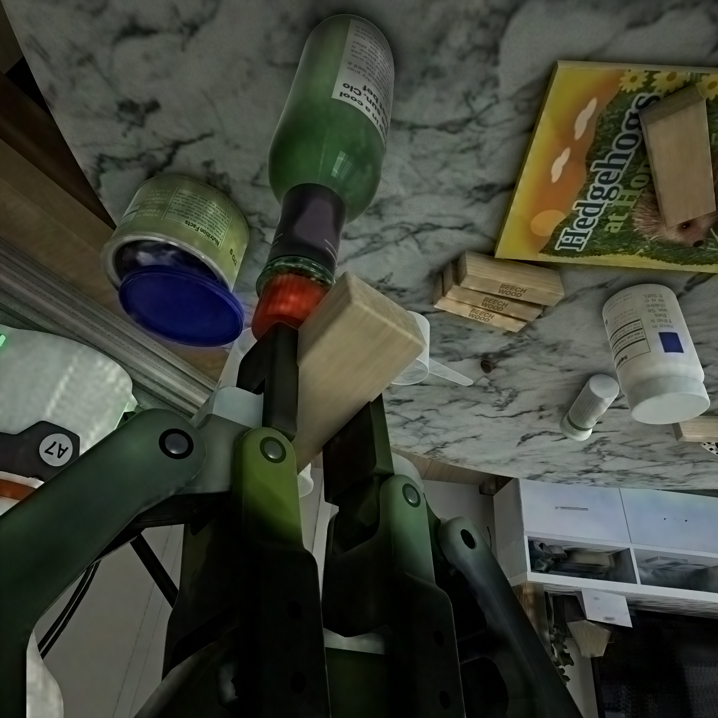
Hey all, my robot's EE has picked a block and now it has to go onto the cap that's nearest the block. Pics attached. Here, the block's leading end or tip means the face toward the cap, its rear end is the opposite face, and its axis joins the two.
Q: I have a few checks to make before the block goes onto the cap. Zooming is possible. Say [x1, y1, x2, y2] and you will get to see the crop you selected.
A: [130, 220, 450, 540]
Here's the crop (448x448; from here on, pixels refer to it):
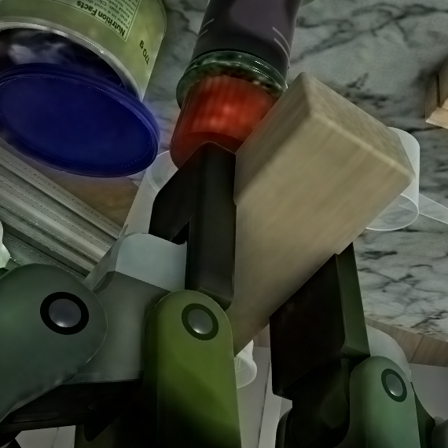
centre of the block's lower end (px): x=241, y=227
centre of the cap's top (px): x=218, y=163
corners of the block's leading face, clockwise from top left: x=301, y=67, x=400, y=132, x=197, y=344, x=102, y=310
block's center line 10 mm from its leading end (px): x=243, y=259
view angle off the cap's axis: 55.7°
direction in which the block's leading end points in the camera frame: [-0.14, -0.62, 0.77]
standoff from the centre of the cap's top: 0.016 m
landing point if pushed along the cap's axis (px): x=252, y=167
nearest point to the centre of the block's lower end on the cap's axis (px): x=205, y=222

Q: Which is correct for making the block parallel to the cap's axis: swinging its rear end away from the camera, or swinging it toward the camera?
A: away

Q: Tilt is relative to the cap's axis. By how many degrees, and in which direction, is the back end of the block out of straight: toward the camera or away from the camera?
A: 20.6°, toward the camera

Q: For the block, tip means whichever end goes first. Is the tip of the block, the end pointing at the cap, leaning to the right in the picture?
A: No

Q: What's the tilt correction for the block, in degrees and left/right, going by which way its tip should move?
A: 8.8° right
